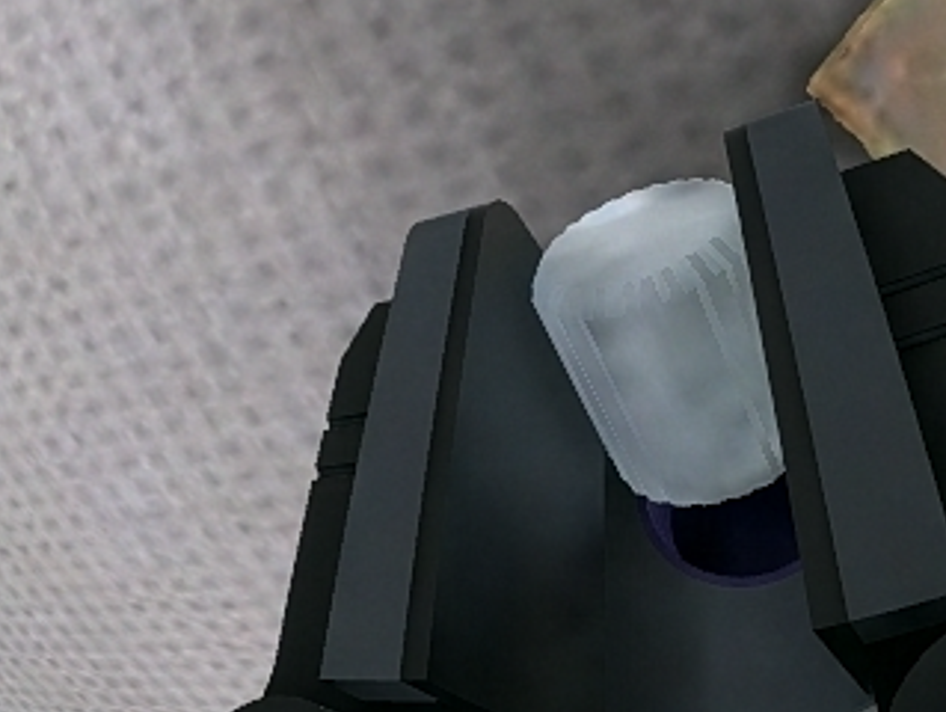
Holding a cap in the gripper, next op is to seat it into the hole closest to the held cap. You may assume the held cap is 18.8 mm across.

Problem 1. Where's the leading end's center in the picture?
x=723, y=430

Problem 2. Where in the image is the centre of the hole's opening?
x=743, y=483

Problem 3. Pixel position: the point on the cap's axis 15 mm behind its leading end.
x=662, y=289

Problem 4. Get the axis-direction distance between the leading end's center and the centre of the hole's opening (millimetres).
15.3 mm

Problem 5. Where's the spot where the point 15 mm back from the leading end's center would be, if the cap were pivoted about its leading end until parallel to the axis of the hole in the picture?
x=692, y=358

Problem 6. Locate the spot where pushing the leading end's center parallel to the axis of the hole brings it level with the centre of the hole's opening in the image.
x=746, y=482

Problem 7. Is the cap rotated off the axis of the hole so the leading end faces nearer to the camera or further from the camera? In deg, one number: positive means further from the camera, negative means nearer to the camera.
-31

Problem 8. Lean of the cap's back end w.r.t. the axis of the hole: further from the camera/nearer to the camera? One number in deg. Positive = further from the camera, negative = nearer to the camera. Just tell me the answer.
31
